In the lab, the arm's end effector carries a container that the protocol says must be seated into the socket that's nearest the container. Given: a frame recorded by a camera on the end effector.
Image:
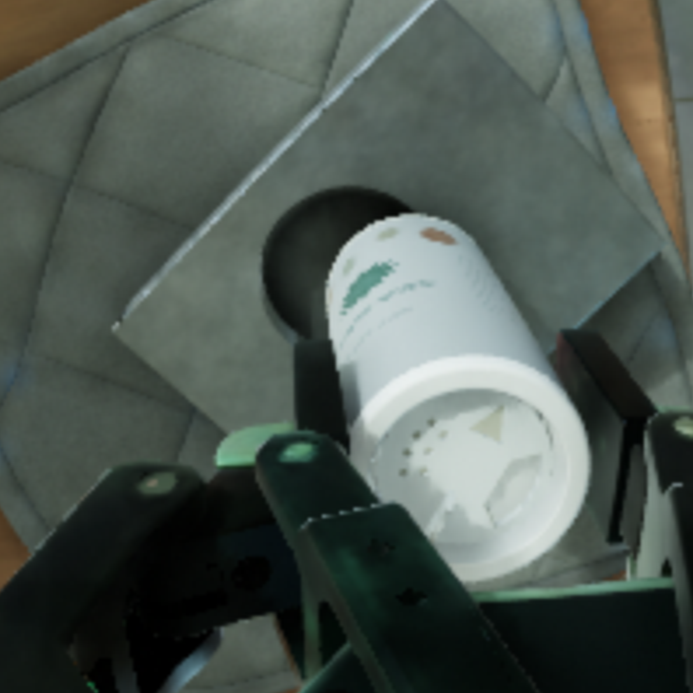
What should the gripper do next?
Tilt the container's rear end 5° toward the top of the picture, pivoting on its leading end. Shift the container 15 mm to the left and 3 mm toward the top of the picture. Then guide it straight in.
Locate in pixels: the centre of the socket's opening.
[350, 277]
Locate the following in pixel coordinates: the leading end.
[410, 295]
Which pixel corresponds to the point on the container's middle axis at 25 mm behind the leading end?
[422, 333]
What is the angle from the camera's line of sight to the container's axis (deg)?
20
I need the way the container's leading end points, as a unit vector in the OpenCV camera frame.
[0.02, -0.49, 0.87]
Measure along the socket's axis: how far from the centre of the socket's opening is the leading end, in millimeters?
Unclear from nearly end-on: roughly 0 to 20 mm. A side view would help.
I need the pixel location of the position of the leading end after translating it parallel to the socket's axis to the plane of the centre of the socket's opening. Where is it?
[409, 292]
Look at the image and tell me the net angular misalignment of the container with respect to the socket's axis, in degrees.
5
